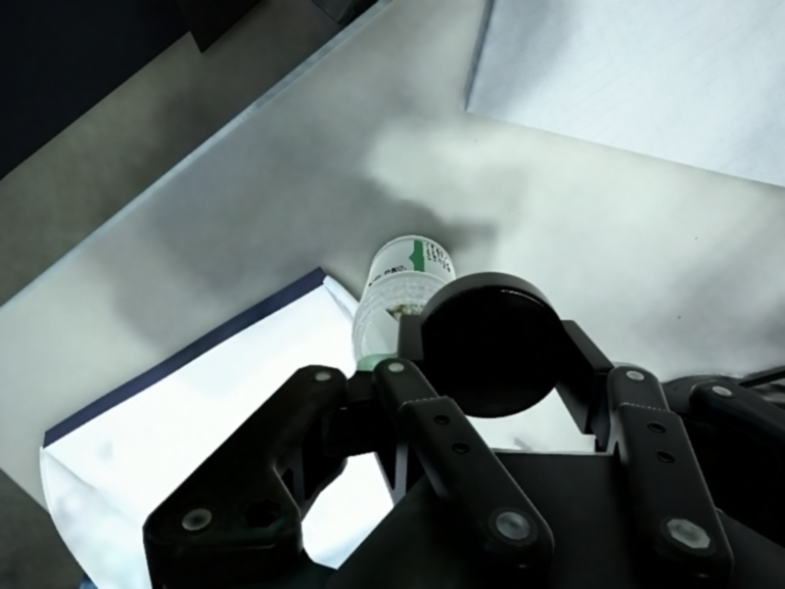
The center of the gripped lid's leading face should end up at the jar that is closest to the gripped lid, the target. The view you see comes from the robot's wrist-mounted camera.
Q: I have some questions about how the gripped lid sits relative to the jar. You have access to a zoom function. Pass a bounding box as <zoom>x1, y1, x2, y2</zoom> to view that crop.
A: <zoom>310, 110, 720, 520</zoom>
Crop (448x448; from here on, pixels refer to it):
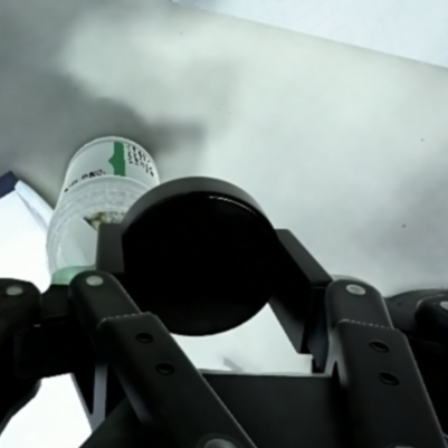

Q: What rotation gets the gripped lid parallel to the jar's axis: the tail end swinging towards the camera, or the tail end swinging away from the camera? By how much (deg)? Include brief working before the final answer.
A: Leading end at [192, 249]
10 mm back along its center line: [196, 264]
If it were straight, that would be at [197, 262]
The difference has a component of 2.1 px away from the camera
At about 2.99 px/mm, that's 2.1 / 2.99 = 0.7 mm
Its tail end leans asin(0.7 / 10) = 4° that way, so its leading end points towards the camera
Answer: 4 degrees towards

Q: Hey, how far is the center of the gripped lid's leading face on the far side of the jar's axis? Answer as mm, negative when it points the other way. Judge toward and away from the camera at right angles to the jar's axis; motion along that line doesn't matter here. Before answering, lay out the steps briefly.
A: Leading end at [192, 249], jar at [110, 263]
Gap along the axis ≈ 6.5 mm
Pushed straight on, it lands at [189, 241]
Its miss has a component of 10.3 px towards the camera
Scale that way ≈ 2.72 px/mm
Offset = 10.3 / 2.72 = 3.8 mm
Answer: -3.8

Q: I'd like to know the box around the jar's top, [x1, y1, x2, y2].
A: [47, 203, 173, 318]

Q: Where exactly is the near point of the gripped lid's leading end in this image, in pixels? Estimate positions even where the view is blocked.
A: [183, 176]

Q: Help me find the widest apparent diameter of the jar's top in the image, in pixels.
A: 126

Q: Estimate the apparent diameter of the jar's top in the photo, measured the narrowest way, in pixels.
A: 114

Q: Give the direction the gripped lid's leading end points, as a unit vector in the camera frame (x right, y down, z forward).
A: [0.06, -0.38, 0.92]
